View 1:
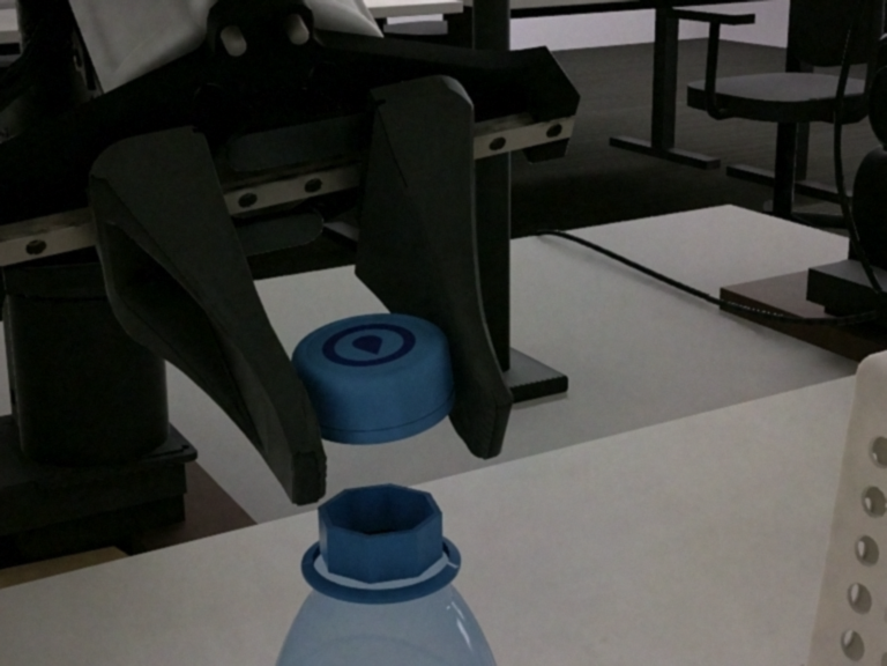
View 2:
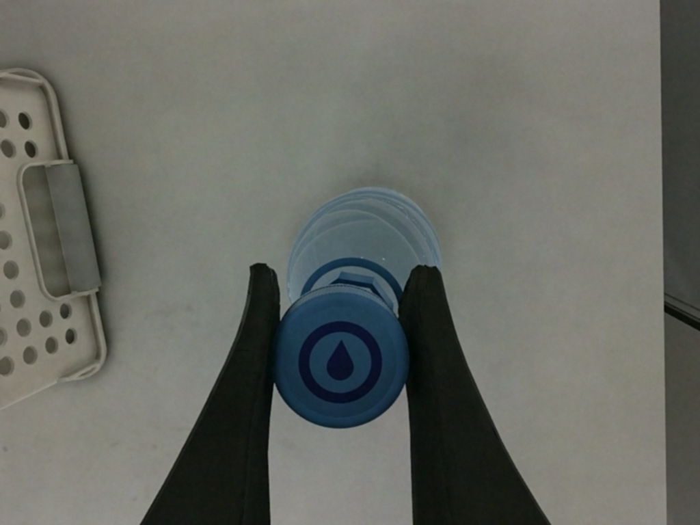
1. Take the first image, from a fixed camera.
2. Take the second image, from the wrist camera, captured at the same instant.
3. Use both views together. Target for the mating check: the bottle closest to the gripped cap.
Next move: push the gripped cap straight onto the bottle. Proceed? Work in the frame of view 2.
No. Tilt the gripped cap's back end 5° left and 7° away from the camera, pivoting on its leading end. Then guide it straight on.
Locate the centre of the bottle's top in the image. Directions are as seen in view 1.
x=380, y=509
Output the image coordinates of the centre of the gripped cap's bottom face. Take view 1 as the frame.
x=376, y=404
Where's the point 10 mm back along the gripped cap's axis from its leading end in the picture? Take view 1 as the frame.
x=370, y=359
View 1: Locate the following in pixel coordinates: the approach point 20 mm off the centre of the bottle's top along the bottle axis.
x=376, y=418
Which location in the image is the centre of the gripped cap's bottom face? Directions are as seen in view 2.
x=339, y=348
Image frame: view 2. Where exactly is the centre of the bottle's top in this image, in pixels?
x=348, y=321
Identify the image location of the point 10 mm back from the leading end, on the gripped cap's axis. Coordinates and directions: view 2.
x=340, y=358
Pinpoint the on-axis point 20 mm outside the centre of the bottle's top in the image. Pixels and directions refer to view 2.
x=341, y=343
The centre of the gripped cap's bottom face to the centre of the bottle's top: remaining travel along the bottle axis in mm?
23 mm
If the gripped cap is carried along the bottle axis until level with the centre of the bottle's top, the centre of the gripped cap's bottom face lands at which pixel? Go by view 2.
x=348, y=322
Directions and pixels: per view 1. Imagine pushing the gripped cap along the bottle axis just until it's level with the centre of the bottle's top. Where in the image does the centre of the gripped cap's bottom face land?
x=379, y=509
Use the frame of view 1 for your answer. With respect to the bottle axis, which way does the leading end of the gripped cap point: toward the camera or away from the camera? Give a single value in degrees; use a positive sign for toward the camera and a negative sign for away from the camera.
-7
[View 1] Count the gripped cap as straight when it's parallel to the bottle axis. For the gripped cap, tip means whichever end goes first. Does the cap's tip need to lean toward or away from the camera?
It needs to lean toward the camera.
